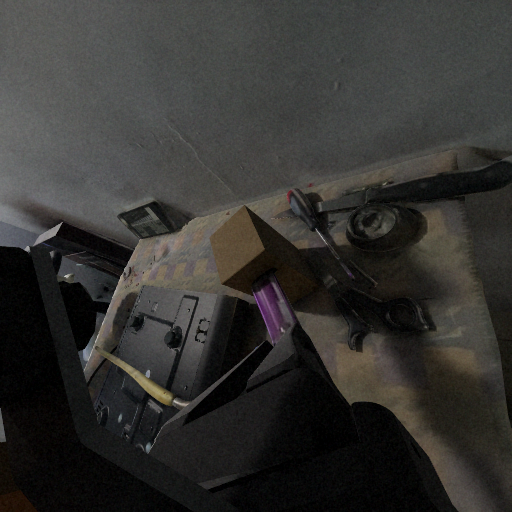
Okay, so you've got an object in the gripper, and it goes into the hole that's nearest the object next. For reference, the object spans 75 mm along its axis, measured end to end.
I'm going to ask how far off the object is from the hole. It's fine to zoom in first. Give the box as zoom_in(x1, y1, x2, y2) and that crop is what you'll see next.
zoom_in(230, 250, 330, 350)
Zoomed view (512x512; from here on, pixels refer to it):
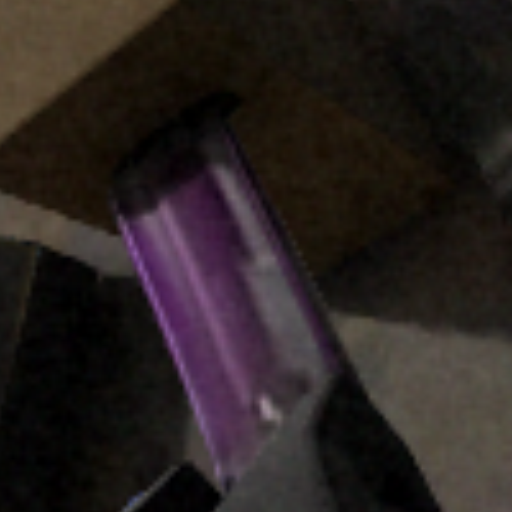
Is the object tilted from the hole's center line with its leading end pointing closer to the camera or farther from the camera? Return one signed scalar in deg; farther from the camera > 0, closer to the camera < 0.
-5
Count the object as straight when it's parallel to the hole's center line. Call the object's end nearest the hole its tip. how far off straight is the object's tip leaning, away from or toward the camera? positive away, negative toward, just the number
-5°
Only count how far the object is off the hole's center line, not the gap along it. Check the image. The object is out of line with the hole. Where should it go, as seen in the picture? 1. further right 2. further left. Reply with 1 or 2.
1
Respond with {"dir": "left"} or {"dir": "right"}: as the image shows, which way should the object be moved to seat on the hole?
{"dir": "right"}
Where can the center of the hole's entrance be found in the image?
[173, 138]
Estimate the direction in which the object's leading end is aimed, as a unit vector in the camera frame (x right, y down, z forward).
[-0.34, -0.76, 0.56]
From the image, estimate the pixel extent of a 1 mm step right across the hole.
6.5
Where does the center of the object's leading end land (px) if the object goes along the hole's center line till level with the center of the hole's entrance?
[156, 137]
